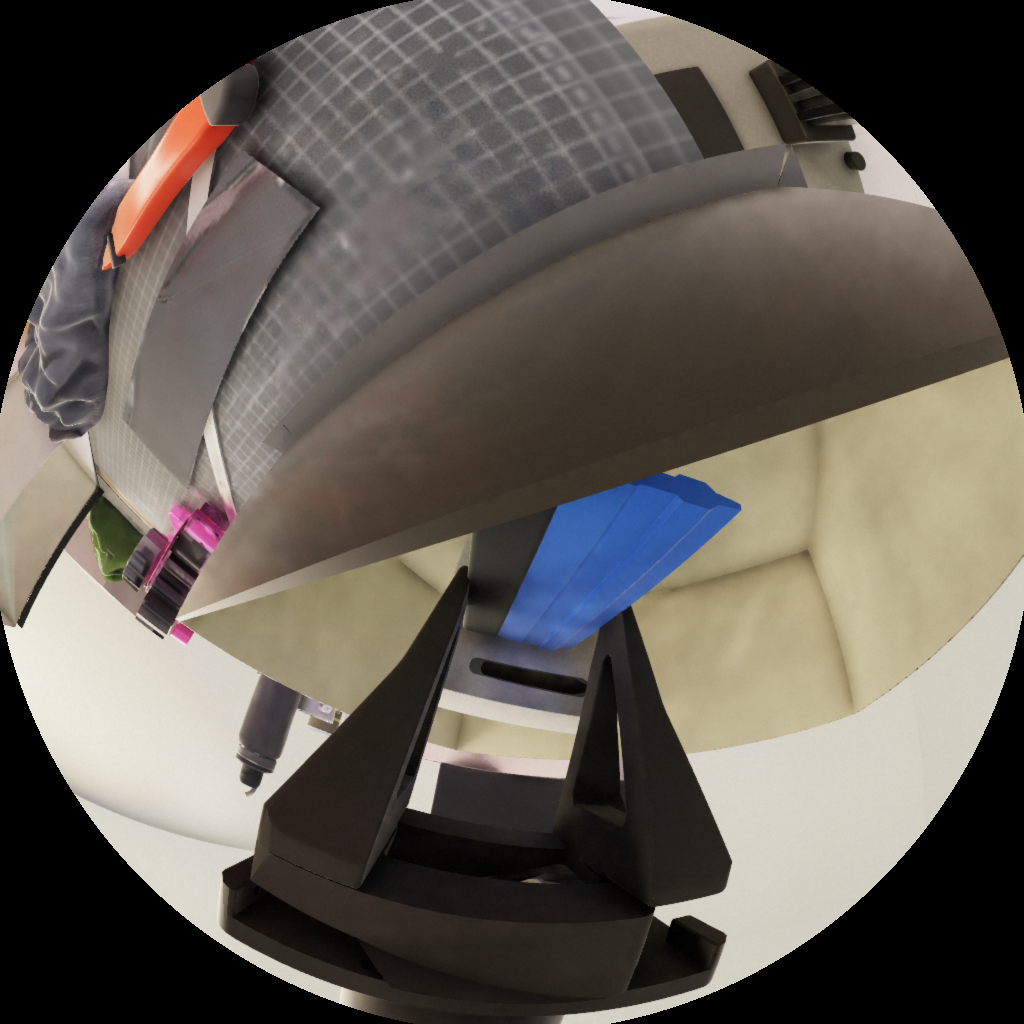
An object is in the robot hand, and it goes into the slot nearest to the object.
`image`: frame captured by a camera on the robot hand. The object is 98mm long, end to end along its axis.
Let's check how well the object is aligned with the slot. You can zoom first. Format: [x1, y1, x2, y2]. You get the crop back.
[400, 410, 770, 780]
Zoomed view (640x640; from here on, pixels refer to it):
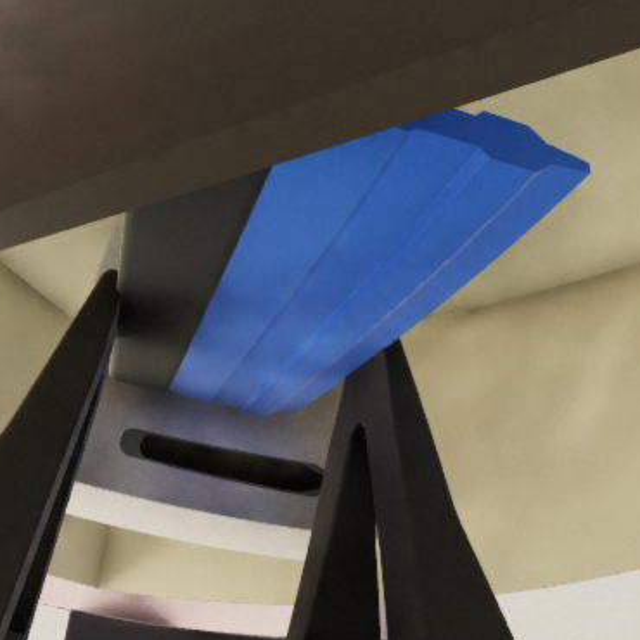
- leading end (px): (203, 391)
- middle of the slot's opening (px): (239, 466)
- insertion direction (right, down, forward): [-0.23, 0.64, 0.74]
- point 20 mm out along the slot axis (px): (270, 441)
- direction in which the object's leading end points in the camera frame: [-0.15, 0.54, 0.83]
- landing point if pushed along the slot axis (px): (201, 395)
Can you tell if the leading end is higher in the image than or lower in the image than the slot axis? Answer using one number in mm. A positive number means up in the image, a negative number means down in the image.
16.3
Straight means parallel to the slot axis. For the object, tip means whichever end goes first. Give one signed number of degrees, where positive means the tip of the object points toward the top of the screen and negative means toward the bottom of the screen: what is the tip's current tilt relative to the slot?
7
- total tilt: 9 degrees
